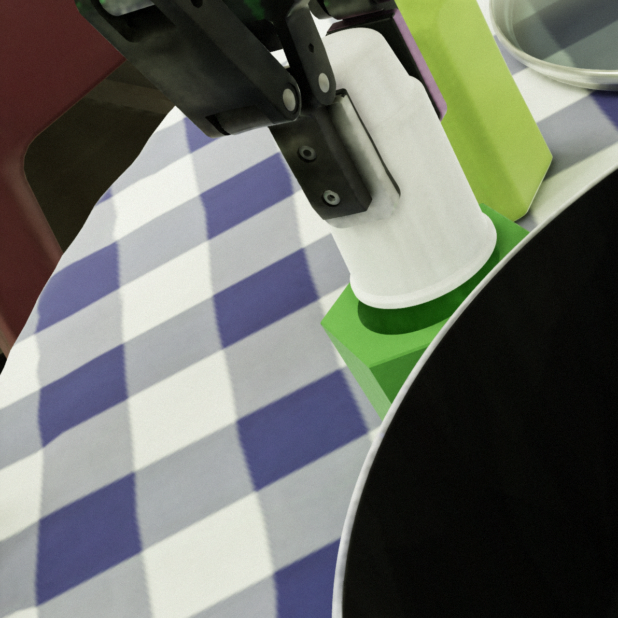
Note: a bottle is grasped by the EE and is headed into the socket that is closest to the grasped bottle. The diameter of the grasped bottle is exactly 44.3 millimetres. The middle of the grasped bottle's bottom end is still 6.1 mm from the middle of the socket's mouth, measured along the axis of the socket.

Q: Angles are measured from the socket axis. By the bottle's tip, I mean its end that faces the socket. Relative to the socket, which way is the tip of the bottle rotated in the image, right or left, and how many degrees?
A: Left, 4.2 degrees
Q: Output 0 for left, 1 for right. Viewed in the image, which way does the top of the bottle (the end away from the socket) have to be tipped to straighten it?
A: 0
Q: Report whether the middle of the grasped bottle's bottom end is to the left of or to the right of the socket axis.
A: right
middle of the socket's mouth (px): [427, 280]
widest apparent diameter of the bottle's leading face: 155 px
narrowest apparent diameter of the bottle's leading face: 77 px
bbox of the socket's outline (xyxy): [357, 229, 499, 334]
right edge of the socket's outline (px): [495, 241]
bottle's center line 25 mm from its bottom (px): [391, 190]
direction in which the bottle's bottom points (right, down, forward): [0.40, 0.77, 0.50]
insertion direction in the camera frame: [0.46, 0.73, 0.50]
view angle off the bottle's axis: 59.9°
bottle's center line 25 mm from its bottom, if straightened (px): [385, 193]
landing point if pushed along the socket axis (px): [433, 276]
